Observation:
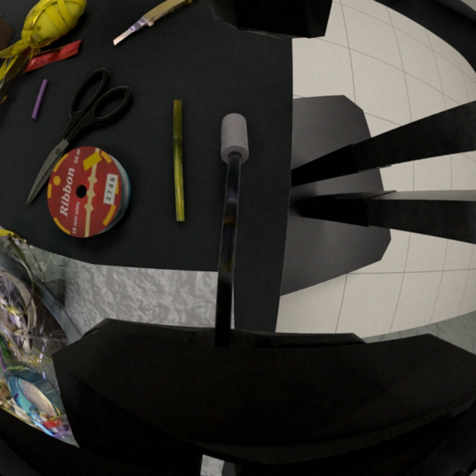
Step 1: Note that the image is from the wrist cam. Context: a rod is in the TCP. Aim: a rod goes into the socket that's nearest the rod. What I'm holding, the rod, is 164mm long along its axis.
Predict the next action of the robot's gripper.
Tilt the rod's tail end 4.3 degrees right and 3.1 degrees towards the camera, pivoting on its leading end. Shift the rod 1 mm towards the camera. Then guide it straight in.
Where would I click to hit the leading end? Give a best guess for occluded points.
[234, 157]
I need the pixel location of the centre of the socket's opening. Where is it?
[234, 155]
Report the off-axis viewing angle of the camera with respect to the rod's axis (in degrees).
47.1 degrees
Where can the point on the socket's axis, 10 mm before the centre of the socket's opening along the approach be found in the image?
[235, 166]
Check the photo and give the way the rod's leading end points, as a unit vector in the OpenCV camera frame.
[0.05, -0.91, 0.40]
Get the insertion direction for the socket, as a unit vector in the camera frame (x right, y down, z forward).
[-0.03, -0.89, 0.45]
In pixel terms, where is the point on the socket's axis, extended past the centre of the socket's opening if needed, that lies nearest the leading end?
[234, 157]
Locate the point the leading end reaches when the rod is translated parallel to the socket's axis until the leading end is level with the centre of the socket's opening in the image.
[234, 156]
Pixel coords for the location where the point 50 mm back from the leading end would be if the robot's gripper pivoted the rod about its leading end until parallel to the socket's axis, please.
[236, 223]
